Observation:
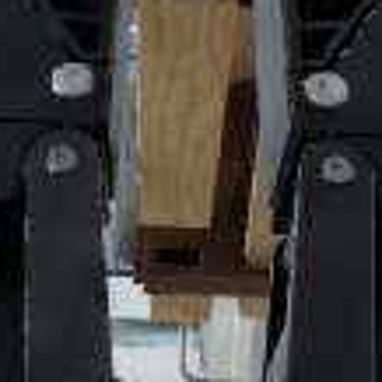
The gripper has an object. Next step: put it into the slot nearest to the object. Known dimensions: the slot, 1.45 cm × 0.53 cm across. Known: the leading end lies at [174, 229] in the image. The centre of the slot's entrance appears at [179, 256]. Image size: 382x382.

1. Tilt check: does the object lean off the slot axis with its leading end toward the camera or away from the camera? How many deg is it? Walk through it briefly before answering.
Leading end at [174, 229]
50 mm back along its center line: [179, 143]
If it were straight, that would be at [178, 111]
The difference has a component of 28.0 px toward the camera
At about 2.34 px/mm, that's 28.0 / 2.34 = 12.0 mm
Its back end leans asin(12.0 / 50) = 14° that way, so its leading end points away from the camera
Final answer: away, 14°

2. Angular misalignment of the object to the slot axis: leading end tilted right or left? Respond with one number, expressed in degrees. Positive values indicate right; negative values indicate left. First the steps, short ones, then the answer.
Leading end at [174, 229]
50 mm back along its center line: [179, 143]
If it were straight, that would be at [178, 111]
The difference has a component of 1.8 px right
At about 3.53 px/mm, that's 1.8 / 3.53 = 0.5 mm
Its back end leans asin(0.5 / 50) = 1° that way, so its leading end points left
Final answer: -1

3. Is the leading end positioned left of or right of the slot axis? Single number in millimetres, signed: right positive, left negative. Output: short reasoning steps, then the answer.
Leading end at [174, 229], slot at [179, 256]
Gap along the axis ≈ 16.5 mm
Pushed straight in, it lands at [172, 262]
Its miss has a component of 6.1 px left
Scale that way ≈ 2.94 px/mm
Offset = 6.1 / 2.94 = 2.1 mm
Final answer: -2.1
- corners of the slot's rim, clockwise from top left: [158, 249], [200, 250], [200, 264], [157, 262]
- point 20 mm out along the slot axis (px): [180, 216]
